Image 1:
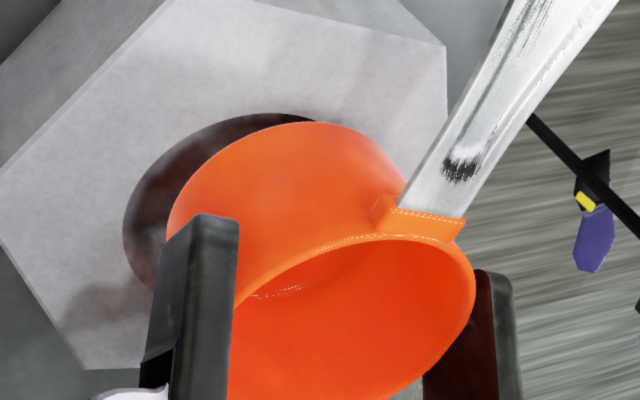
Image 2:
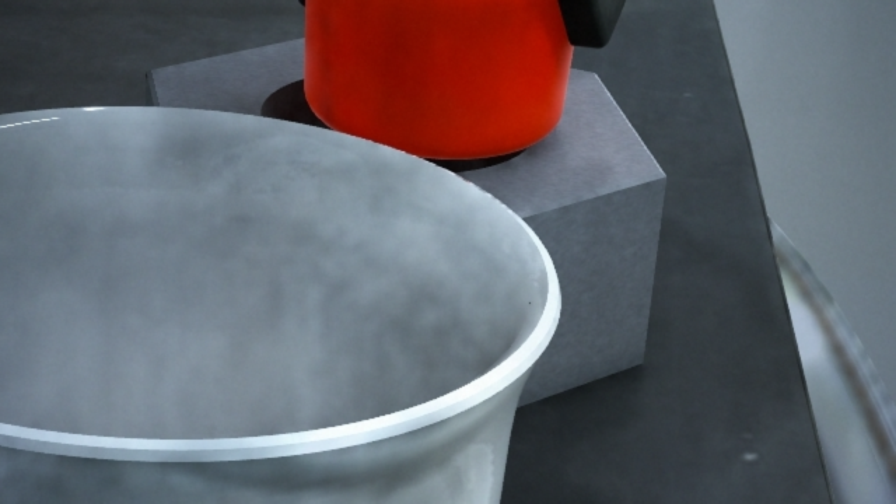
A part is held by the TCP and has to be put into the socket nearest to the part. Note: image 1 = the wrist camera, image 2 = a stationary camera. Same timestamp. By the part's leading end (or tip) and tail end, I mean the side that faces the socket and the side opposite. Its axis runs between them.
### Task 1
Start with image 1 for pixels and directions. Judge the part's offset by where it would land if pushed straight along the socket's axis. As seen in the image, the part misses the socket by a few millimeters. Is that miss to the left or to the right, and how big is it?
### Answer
To the right, 6.8 mm
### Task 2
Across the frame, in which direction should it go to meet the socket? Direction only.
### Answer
left
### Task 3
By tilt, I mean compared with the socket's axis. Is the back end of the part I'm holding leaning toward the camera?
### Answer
No.
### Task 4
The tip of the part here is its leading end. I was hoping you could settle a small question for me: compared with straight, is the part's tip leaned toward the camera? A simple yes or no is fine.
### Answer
Yes
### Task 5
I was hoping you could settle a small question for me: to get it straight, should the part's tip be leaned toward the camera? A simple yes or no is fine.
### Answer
No
